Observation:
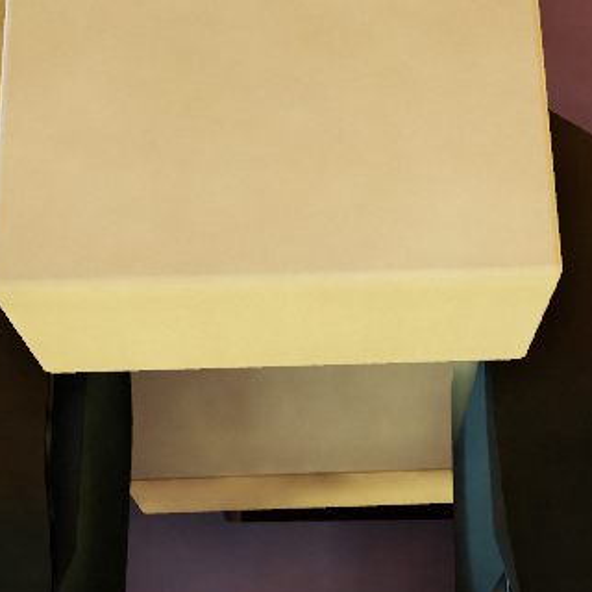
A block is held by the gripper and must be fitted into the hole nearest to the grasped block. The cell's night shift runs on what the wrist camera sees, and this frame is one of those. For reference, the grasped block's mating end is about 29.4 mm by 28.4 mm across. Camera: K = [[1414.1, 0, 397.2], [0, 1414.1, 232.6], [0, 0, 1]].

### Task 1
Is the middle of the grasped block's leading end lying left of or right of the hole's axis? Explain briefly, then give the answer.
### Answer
Leading end at x=300, y=352, hole at x=380, y=361
Gap along the axis ≈ 4.3 mm
Pushed straight in, it lands at x=301, y=363
Its miss has a component of 79.0 px left
Scale that way ≈ 10.44 px/mm
Offset = 79.0 / 10.44 = 7.6 mm
Final answer: Left
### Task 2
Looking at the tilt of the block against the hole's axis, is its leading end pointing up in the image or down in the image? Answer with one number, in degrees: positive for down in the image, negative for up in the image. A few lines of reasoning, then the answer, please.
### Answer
Leading end at x=300, y=352
50 mm back along its center line: x=281, y=116
If it were straight, that would be at x=279, y=137
The difference has a component of 21.1 px up in the image
At about 15.34 px/mm, that's 21.1 / 15.34 = 1.4 mm
Its back end leans asin(1.4 / 50) = 2° that way, so its leading end points down in the image
Final answer: 2
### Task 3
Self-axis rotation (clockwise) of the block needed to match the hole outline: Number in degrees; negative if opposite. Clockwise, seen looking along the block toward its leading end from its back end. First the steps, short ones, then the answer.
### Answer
Across its leading end, its midline runs from x=145, y=356 to x=452, y=347
Matched to the hole, that would run from x=146, y=353 to x=452, y=350
So it's rolled about 1° counterclockwise
Final answer: 1
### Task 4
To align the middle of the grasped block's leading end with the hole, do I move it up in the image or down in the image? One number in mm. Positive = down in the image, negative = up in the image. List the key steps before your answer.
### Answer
Leading end at x=300, y=352, hole at x=380, y=361
Gap along the axis ≈ 4.3 mm
Pushed straight in, it lands at x=301, y=363
Its miss has a component of 2.4 px down in the image
Scale that way ≈ 10.15 px/mm
Offset = 2.4 / 10.15 = 0.2 mm
Final answer: -0.2
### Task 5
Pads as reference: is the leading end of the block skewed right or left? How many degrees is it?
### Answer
0 degrees
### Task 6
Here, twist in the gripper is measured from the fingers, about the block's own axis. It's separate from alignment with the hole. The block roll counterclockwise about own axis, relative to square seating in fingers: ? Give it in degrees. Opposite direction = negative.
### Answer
1
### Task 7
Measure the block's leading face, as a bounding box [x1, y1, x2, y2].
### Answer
[142, 202, 461, 515]
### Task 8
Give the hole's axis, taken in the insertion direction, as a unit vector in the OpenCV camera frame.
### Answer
[-0.04, 0.34, 0.94]
